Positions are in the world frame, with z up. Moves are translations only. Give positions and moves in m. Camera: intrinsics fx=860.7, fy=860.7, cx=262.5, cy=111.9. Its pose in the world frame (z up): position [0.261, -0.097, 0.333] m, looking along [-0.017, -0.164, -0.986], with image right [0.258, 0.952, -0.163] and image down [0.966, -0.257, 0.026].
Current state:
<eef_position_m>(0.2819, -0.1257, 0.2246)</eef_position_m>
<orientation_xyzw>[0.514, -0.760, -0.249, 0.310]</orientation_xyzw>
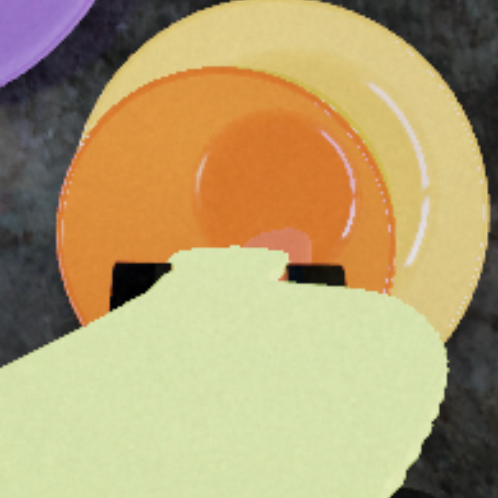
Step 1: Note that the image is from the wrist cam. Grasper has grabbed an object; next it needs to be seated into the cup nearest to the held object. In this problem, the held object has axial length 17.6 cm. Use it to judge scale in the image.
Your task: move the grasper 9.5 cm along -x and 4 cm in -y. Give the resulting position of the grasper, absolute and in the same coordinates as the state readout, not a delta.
(0.1869, -0.1657, 0.2246)
